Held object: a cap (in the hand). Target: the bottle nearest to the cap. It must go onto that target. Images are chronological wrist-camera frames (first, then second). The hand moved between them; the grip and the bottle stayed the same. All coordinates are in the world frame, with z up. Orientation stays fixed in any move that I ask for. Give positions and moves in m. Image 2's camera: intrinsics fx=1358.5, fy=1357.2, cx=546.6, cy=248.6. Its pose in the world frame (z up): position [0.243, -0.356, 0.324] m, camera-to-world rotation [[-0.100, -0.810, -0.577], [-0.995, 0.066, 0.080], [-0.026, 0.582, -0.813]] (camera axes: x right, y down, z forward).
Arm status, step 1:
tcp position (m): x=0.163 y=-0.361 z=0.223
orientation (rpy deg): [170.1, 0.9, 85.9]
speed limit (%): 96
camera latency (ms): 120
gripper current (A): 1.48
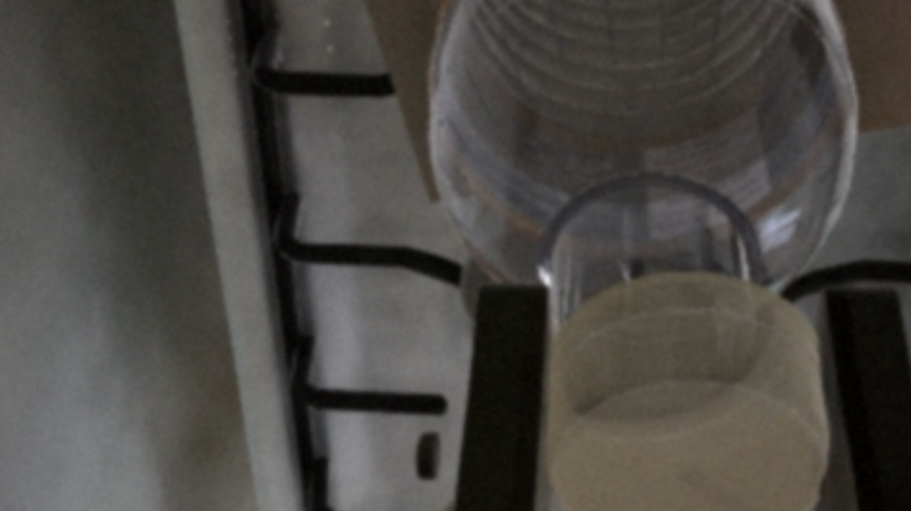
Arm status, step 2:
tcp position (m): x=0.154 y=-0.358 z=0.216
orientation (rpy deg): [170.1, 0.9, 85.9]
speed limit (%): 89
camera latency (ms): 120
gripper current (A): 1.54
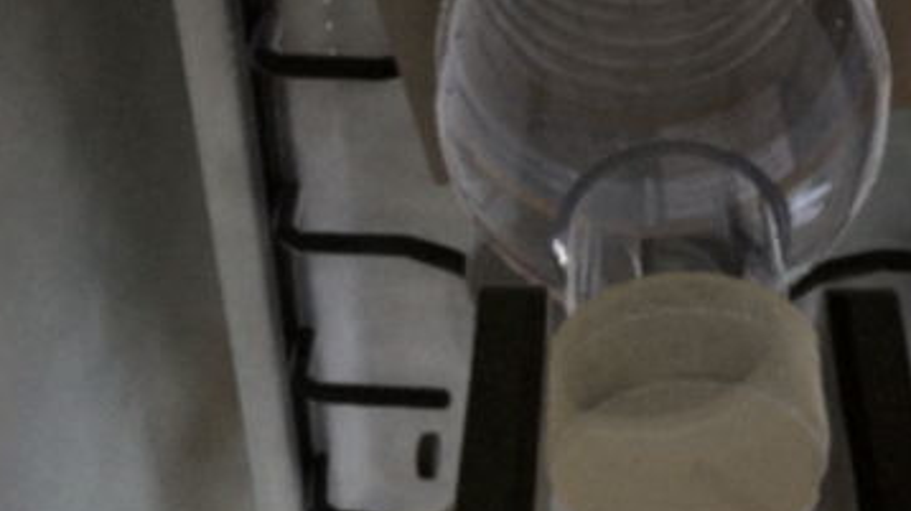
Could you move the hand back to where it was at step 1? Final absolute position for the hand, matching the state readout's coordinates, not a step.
x=0.163 y=-0.361 z=0.223
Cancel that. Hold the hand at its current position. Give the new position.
x=0.154 y=-0.358 z=0.216
